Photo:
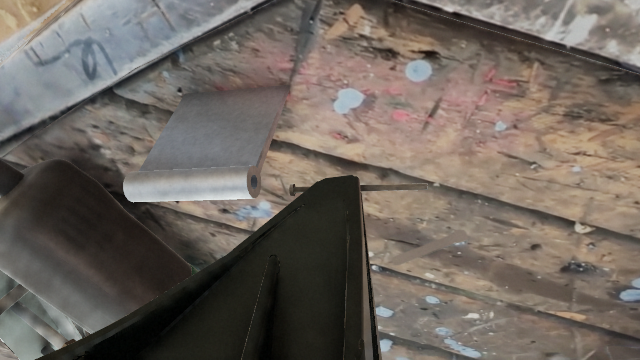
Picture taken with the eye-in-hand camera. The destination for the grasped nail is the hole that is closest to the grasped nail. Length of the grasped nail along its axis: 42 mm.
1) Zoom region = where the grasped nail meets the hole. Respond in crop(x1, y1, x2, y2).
crop(230, 60, 450, 280)
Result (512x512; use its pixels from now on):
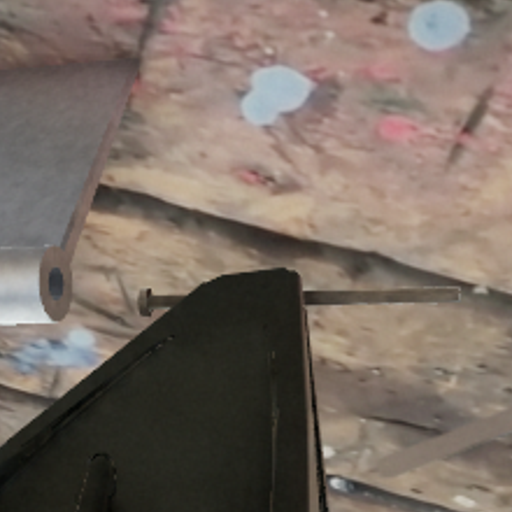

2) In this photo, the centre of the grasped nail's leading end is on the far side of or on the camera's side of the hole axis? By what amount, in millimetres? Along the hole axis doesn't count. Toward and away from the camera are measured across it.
camera's side, 3.0 mm

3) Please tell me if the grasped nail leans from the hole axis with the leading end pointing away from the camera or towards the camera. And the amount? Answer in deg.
towards, 6 deg

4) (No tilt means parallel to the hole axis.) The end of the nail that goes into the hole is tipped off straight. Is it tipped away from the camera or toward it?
toward

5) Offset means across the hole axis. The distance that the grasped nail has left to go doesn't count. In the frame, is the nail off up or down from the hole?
down

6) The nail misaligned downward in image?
Yes

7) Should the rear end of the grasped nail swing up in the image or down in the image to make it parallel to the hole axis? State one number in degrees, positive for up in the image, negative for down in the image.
1

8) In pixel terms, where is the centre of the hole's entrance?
(56, 283)

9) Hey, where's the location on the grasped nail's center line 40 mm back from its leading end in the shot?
(446, 294)

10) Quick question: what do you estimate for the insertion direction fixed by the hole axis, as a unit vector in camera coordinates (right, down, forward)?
[-0.94, 0.04, 0.33]

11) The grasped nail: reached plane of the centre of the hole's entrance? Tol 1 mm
no

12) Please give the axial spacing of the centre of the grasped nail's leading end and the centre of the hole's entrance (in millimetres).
14.1 mm

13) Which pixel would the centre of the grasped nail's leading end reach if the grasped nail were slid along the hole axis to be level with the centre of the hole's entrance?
(47, 305)
